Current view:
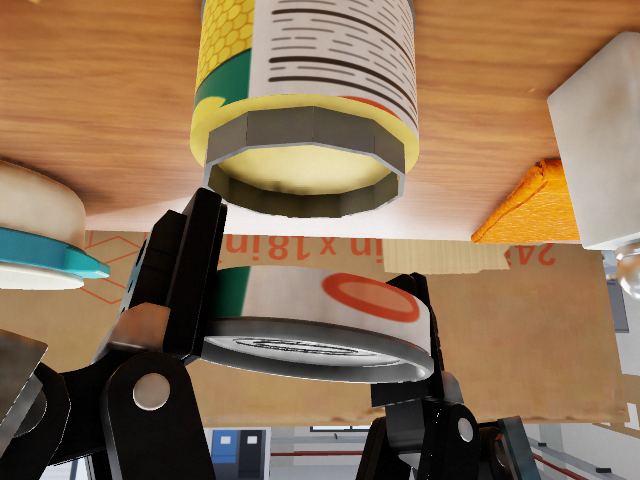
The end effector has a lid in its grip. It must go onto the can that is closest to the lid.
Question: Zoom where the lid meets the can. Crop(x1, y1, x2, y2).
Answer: crop(160, 70, 530, 440)
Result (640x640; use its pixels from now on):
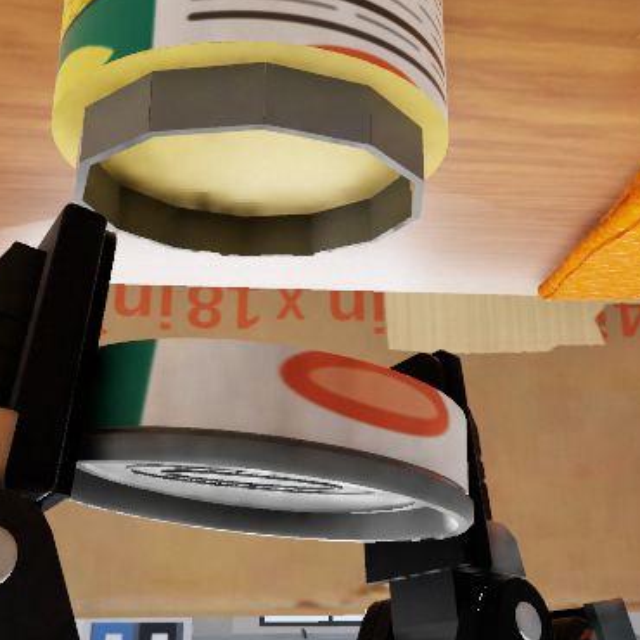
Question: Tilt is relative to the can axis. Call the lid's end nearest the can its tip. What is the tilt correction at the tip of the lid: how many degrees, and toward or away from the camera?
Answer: 12° toward the camera
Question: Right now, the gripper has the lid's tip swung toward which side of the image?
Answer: Right
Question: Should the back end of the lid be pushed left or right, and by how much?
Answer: Right, 5°
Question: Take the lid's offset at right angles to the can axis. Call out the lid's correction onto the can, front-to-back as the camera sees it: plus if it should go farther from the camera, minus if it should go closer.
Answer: -5 mm
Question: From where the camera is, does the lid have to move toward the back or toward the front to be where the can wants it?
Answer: front
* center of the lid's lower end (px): [257, 416]
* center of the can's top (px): [250, 208]
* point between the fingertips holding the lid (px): [262, 295]
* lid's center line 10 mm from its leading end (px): [250, 481]
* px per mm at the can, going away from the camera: 2.2
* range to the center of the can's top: 10.7 cm
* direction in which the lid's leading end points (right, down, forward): [0.10, -0.89, 0.44]
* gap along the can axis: 33 mm
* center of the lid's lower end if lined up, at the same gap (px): [244, 414]
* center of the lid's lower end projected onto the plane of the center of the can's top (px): [262, 218]
